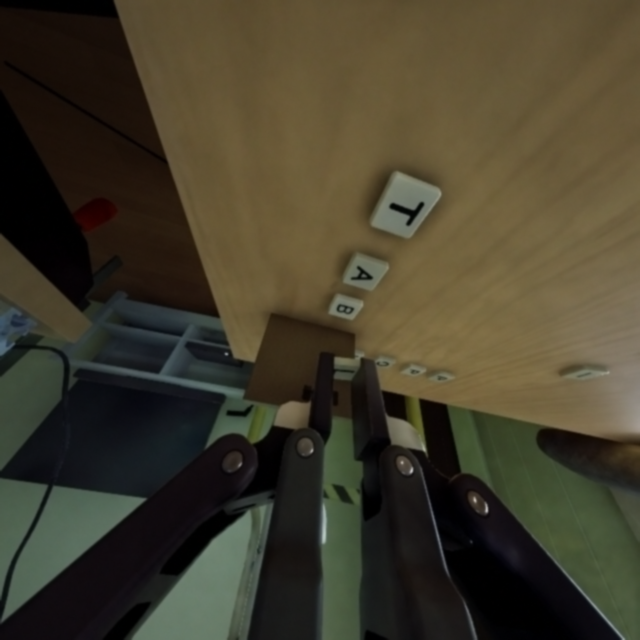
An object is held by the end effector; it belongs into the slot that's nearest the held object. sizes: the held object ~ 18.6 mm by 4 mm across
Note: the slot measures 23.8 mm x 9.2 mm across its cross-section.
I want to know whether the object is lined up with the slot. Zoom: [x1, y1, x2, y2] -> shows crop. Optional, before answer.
[280, 330, 390, 440]
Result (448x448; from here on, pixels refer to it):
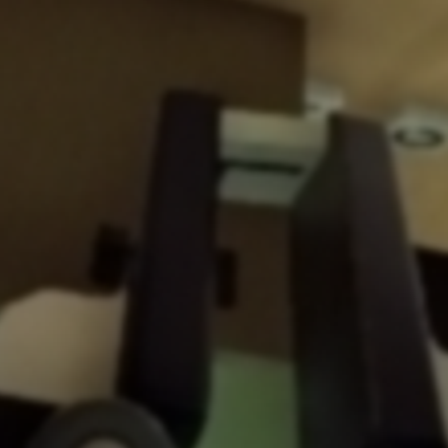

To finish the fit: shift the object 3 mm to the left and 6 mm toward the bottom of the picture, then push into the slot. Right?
No. Swing the object's rear end 7 degrees to the right and 6 degrees toward the bottom of the picture, pivoting on its leading end. Twist it 4 degrees clockwise, as seen from its rear end. Then make that move, and push it straight in.

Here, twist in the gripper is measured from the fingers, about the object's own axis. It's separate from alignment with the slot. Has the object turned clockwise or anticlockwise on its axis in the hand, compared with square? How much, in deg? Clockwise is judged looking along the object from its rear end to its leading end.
5 degrees anticlockwise

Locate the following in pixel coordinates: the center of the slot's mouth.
(165, 267)

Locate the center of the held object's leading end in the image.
(237, 188)

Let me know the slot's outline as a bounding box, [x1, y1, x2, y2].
[88, 223, 238, 311]

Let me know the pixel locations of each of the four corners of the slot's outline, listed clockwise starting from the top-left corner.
(98, 223), (238, 251), (234, 311), (88, 283)

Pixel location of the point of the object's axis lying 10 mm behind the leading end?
(254, 158)

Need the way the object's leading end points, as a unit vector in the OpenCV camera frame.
[-0.13, 0.61, 0.78]

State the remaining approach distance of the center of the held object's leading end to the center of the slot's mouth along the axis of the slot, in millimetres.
26 mm

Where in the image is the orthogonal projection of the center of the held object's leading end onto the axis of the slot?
(217, 229)

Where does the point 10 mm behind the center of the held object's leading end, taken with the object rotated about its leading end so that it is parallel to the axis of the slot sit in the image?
(264, 166)

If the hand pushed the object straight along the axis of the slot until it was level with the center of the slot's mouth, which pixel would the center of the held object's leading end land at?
(183, 231)
